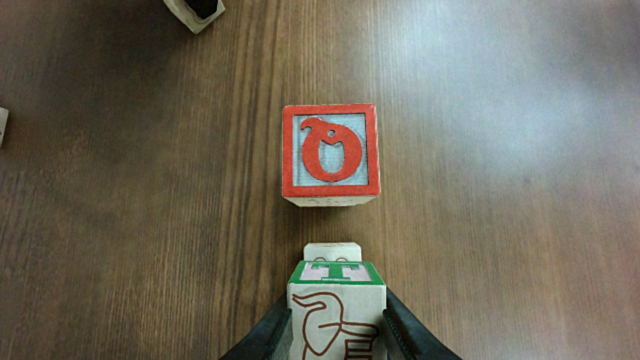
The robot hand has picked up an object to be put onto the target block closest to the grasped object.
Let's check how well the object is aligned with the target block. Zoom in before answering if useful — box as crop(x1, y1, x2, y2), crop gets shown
crop(240, 180, 420, 360)
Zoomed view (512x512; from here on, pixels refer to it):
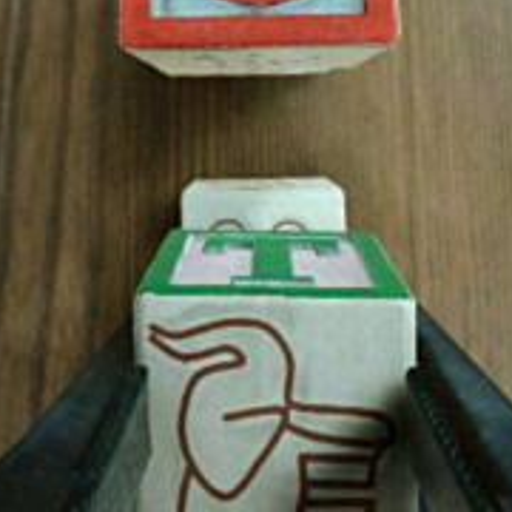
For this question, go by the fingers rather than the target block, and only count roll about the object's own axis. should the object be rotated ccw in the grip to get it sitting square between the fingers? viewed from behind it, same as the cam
yes
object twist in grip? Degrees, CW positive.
+2°
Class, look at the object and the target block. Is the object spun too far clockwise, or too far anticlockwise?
clockwise
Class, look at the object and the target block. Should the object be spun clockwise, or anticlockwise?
anticlockwise
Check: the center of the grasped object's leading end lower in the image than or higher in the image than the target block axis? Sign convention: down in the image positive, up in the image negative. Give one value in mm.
2.8
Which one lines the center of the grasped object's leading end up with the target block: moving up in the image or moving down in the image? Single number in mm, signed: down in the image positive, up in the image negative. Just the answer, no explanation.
-2.8
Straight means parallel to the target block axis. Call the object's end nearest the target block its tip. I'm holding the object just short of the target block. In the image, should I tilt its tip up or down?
Down
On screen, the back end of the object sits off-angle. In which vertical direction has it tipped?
Down
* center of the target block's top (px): [264, 277]
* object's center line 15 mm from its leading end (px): [271, 382]
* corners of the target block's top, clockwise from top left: [179, 193], [345, 189], [354, 364], [181, 367]
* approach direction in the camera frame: [0.03, 0.17, 0.99]
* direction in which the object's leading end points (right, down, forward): [0.05, 0.09, 0.99]
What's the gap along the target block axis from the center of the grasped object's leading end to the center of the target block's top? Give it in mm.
Hard to tell from nearly end-on: probably 17 to 31 mm. A side view would help.
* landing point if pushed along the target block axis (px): [266, 293]
